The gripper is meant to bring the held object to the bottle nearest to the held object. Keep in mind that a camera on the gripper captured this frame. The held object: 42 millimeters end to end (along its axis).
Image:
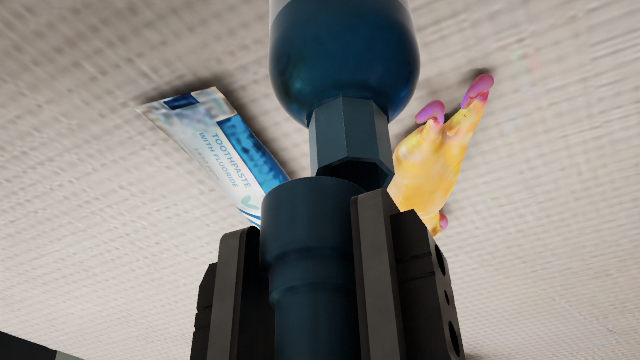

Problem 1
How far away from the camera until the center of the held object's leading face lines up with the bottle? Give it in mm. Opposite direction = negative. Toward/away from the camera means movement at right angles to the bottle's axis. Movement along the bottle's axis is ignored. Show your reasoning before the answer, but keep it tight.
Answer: Leading end at [316, 203], bottle at [352, 180]
Gap along the axis ≈ 3.8 mm
Pushed straight on, it lands at [315, 189]
Its miss has a component of 6.9 px further from the camera
Scale that way ≈ 2.39 px/mm
Offset = 6.9 / 2.39 = 2.9 mm
Answer: -2.9
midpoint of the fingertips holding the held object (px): [319, 257]
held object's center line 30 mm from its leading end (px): [324, 331]
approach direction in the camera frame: [-0.04, -0.83, 0.55]
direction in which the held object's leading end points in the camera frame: [-0.06, -0.83, 0.56]
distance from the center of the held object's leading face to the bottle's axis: 9.1 mm
